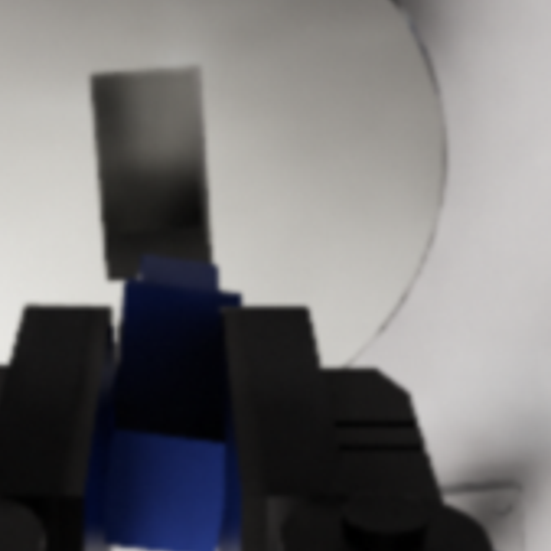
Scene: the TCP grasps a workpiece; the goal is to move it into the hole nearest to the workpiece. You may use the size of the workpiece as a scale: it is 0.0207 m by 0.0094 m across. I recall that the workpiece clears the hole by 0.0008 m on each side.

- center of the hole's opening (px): (152, 175)
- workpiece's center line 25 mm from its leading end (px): (164, 488)
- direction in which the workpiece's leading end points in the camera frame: [-0.04, -0.33, 0.94]
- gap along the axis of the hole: 34.8 mm
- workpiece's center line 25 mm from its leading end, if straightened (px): (185, 497)
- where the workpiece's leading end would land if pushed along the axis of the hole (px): (142, 213)

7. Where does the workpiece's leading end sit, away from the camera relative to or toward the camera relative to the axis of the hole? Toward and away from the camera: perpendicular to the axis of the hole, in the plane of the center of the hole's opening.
away

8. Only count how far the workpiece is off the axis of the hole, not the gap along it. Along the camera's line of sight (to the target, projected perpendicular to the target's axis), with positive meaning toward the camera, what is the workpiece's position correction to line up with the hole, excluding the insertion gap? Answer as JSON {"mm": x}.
{"mm": 3.8}

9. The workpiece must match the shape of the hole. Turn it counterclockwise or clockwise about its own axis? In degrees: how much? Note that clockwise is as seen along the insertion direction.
counterclockwise, 12°

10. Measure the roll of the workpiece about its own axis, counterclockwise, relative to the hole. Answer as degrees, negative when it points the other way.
-12

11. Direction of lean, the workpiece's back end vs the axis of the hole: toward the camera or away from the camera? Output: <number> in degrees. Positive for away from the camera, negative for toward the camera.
-2

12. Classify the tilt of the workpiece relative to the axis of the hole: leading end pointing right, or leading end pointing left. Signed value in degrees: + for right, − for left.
3

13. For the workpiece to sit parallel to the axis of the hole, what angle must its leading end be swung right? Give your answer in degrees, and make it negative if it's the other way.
-3

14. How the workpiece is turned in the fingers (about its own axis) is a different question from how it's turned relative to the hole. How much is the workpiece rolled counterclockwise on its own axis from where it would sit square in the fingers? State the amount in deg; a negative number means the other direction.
-8
